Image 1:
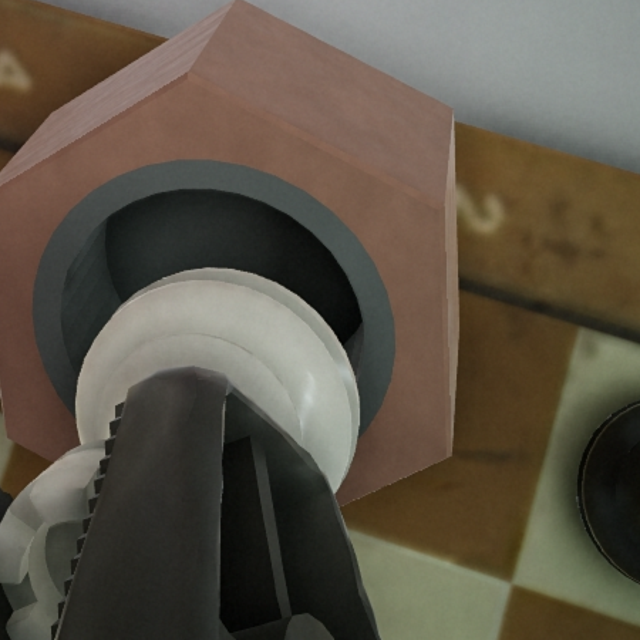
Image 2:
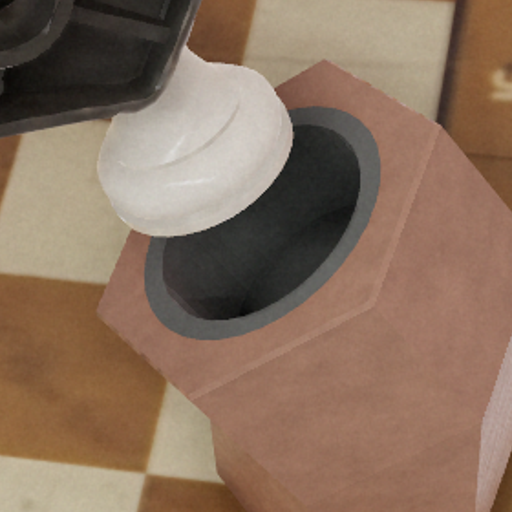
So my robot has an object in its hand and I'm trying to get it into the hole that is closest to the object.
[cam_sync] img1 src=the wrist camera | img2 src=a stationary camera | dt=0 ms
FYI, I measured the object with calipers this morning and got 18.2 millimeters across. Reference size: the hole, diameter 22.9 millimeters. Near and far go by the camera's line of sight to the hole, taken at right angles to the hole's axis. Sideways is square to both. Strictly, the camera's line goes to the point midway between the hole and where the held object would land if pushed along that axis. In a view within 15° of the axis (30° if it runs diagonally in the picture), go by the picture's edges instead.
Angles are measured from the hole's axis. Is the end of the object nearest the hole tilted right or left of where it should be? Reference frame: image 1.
right
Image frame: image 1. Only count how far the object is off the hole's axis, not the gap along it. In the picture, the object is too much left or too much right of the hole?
Too much right
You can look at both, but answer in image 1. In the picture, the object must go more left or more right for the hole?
More left
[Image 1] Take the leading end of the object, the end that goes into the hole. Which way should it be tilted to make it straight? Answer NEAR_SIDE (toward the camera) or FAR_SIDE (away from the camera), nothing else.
NEAR_SIDE
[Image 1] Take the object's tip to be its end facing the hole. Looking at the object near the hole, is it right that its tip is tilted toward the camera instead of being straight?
No
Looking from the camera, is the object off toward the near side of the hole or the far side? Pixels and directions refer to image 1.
Near side
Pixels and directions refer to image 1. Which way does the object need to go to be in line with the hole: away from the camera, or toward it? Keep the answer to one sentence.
It needs to go away from the camera.
